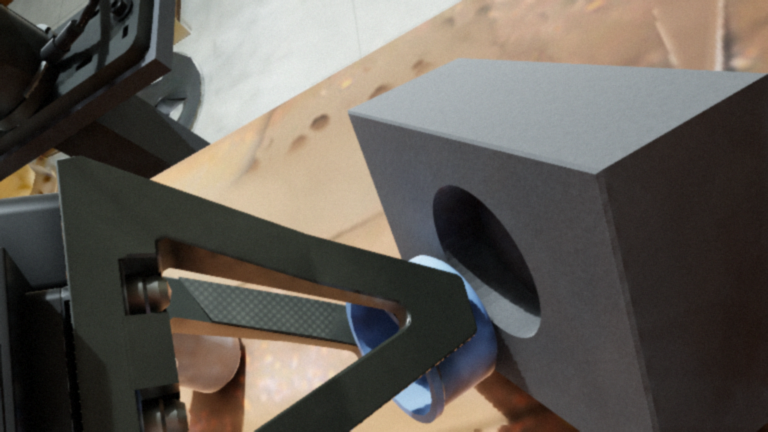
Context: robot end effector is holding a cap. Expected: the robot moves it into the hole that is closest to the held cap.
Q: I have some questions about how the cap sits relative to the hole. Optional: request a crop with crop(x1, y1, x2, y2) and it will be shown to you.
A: crop(320, 22, 730, 432)
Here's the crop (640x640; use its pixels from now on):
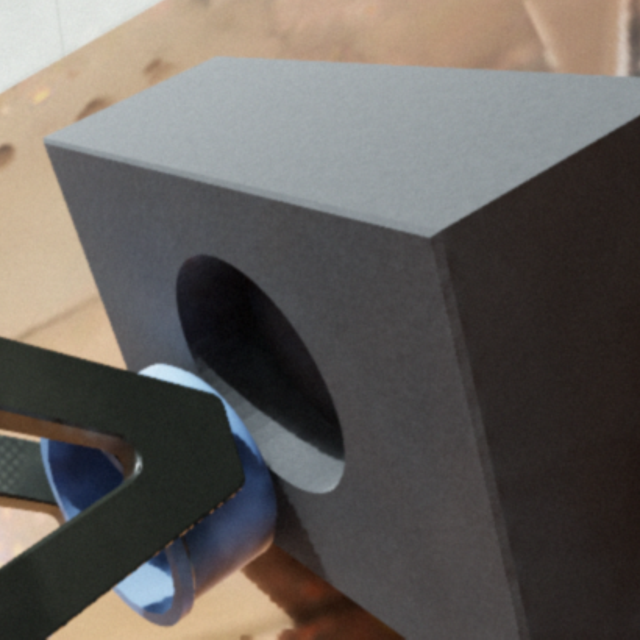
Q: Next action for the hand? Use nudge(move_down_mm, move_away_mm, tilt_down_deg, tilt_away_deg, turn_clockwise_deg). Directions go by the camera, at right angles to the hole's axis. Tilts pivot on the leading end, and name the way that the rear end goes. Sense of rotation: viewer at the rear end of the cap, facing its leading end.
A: nudge(-6.4, -24.3, -1, 7, 0)
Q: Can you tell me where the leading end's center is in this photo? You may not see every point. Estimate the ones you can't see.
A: (211, 453)
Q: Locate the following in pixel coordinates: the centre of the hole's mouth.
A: (253, 375)
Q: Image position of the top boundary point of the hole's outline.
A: (183, 262)
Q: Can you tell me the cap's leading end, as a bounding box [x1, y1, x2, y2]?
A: [147, 361, 283, 544]
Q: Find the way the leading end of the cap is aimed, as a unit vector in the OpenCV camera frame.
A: [0.80, -0.42, 0.42]
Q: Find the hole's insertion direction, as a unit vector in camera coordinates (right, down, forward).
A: [0.84, -0.45, 0.31]
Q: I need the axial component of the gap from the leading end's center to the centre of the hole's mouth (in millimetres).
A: 2.4 mm
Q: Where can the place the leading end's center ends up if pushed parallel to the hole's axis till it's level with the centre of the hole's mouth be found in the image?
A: (224, 445)
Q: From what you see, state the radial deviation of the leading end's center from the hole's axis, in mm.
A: 25.1 mm
